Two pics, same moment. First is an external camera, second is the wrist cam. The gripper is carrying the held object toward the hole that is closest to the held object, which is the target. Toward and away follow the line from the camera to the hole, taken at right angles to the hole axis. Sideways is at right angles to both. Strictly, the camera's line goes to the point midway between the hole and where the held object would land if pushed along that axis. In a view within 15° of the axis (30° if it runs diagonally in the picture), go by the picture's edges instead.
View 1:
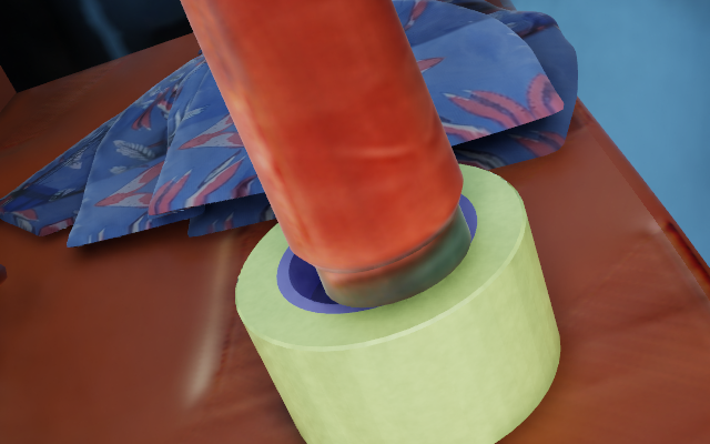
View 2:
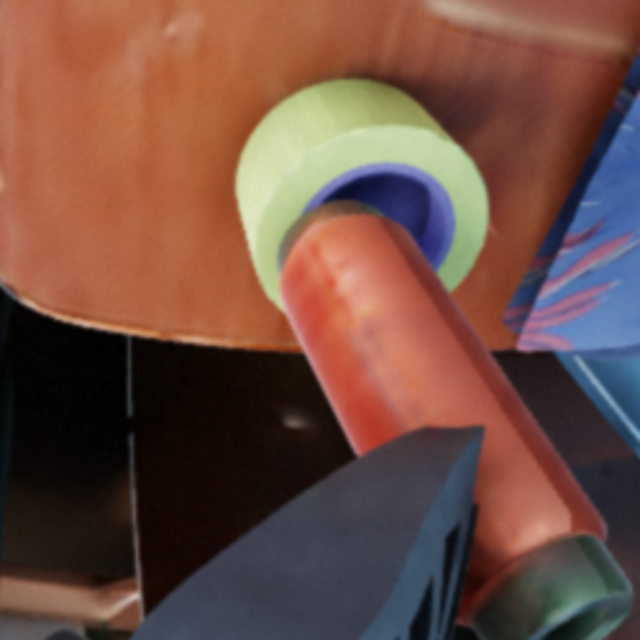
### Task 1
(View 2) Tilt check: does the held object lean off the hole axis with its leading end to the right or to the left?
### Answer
Left
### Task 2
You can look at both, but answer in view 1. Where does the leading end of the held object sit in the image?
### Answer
(396, 257)
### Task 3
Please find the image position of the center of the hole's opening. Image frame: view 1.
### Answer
(374, 243)
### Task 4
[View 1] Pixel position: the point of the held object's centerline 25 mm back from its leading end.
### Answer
(351, 151)
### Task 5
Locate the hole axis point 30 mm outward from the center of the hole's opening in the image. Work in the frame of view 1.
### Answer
(327, 122)
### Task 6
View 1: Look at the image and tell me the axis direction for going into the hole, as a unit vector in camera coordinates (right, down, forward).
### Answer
[0.32, 0.81, 0.50]
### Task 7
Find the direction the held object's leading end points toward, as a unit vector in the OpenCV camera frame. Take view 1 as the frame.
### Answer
[0.36, 0.82, 0.45]
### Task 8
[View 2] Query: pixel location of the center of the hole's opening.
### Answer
(376, 239)
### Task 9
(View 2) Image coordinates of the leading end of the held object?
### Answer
(336, 253)
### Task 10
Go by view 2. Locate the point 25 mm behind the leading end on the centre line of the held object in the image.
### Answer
(369, 307)
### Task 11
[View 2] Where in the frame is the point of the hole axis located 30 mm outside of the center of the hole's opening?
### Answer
(414, 305)
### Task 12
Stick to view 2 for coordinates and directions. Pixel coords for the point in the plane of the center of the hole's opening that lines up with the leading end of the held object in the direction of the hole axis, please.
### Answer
(334, 250)
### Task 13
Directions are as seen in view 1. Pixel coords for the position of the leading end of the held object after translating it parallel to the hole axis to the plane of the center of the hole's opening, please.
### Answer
(398, 264)
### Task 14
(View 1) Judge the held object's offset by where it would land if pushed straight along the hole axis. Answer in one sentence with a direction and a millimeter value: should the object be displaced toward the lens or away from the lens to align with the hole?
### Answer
It should be displaced 10.9 mm away from the lens.
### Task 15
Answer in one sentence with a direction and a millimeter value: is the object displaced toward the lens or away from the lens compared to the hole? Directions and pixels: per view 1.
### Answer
It is displaced 10.9 mm toward the lens.
